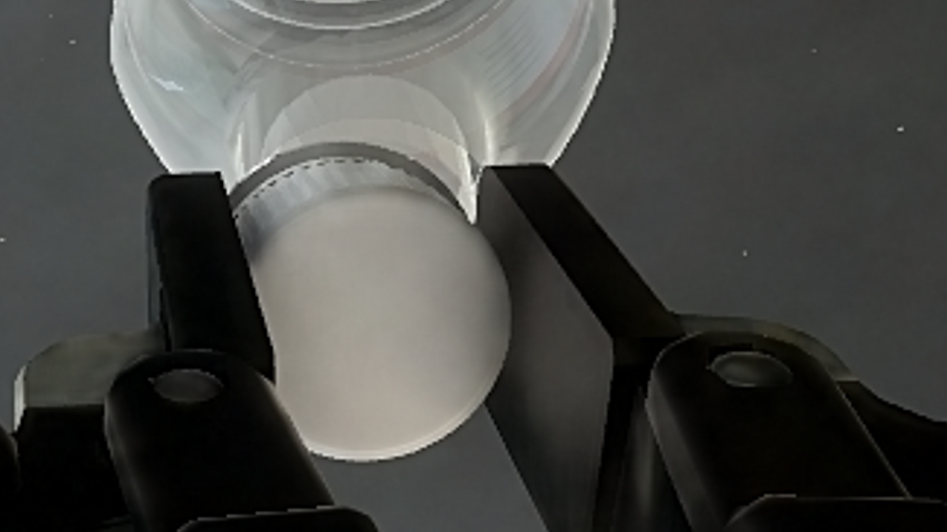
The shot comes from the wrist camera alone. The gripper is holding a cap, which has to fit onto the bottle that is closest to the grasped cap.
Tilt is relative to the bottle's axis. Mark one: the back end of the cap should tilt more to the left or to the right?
left
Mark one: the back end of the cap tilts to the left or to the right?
right
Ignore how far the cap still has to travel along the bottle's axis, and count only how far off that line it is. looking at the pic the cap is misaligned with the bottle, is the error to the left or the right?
to the left
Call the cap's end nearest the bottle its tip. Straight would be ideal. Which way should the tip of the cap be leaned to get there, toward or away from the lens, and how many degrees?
Toward the lens, 18°
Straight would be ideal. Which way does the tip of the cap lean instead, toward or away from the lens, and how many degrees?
Away from the lens, 18°
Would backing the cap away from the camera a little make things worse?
No
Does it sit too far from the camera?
No.
